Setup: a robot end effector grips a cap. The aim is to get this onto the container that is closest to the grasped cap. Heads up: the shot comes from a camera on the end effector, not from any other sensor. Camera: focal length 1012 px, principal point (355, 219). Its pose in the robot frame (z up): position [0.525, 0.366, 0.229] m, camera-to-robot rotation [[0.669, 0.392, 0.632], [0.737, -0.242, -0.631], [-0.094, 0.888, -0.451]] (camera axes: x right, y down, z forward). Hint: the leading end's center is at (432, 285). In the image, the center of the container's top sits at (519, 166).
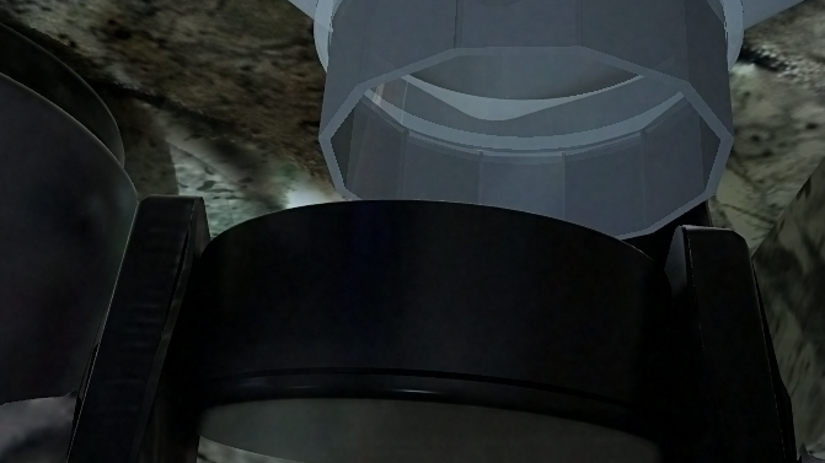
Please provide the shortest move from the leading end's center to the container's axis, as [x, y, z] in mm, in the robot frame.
[4.0, 9.4, 0.0]
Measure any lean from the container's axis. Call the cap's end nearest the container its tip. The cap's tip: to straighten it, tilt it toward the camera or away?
Away, by 6°.
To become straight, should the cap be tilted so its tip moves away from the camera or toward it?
It should be tilted so its tip moves away from the camera.
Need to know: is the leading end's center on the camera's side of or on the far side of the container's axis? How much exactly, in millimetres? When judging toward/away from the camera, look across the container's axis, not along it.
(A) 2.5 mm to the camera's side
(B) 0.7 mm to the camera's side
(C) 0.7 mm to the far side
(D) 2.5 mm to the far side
D
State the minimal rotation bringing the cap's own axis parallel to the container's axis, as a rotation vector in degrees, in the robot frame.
[-3, -5, 0]
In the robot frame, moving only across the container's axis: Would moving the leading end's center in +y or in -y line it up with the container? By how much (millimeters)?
9.4 mm +y
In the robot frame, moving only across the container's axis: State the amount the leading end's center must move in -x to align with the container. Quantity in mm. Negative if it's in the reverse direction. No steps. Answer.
-4.0
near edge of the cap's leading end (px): (425, 197)
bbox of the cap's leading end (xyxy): [201, 196, 670, 343]
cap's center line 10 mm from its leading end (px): (427, 367)
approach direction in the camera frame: [0.09, -0.89, 0.45]
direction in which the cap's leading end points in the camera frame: [0.08, -0.93, 0.35]
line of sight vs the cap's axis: 73°
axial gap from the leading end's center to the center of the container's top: 15.4 mm
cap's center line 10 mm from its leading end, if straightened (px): (426, 365)
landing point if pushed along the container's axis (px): (439, 173)
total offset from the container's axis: 10.2 mm
